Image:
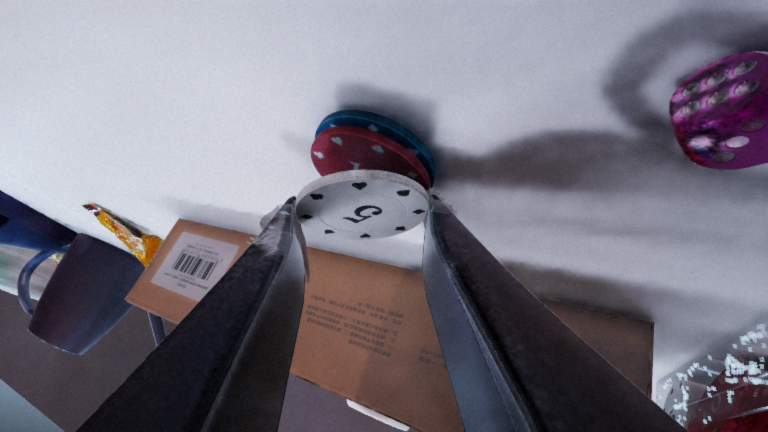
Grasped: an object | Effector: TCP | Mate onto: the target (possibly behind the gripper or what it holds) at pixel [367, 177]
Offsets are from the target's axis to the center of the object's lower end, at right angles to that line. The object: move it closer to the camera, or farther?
Farther
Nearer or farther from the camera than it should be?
nearer
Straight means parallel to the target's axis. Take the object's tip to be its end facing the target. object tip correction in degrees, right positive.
23
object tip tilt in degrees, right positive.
-23
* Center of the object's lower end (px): x=363, y=205
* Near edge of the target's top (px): x=382, y=143
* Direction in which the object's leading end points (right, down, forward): [-0.05, -0.90, 0.44]
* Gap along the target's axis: 9.8 mm
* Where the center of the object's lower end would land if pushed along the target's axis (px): x=375, y=179
